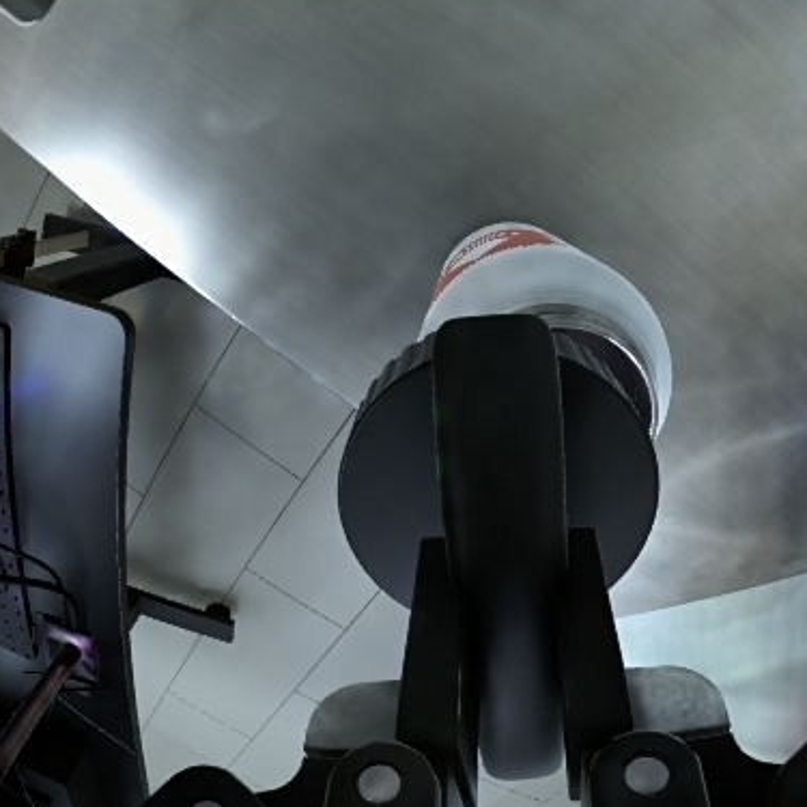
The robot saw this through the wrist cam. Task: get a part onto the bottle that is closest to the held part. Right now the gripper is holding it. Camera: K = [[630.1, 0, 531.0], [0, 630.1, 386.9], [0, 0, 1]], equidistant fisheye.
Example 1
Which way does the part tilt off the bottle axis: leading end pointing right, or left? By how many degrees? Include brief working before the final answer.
Leading end at (495, 461)
50 mm back along its center line: (507, 588)
If it were straight, that would be at (508, 586)
The difference has a component of 1.6 px left
At about 6.05 px/mm, that's 1.6 / 6.05 = 0.3 mm
Its tail end leans asin(0.3 / 50) = 0° that way
Final answer: 0°
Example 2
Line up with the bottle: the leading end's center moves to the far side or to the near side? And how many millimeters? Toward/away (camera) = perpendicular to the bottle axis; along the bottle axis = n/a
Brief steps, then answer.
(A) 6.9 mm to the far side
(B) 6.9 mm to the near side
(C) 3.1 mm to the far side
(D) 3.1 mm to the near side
Leading end at (495, 461), bottle at (558, 422)
Gap along the axis ≈ 31.3 mm
Pushed straight on, it lands at (491, 415)
Its miss has a component of 22.8 px to the near side
Scale that way ≈ 3.29 px/mm
Offset = 22.8 / 3.29 = 6.9 mm
Final answer: A
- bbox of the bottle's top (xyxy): [454, 322, 659, 513]
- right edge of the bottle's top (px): (658, 398)
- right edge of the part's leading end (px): (636, 427)
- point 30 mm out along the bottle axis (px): (575, 467)
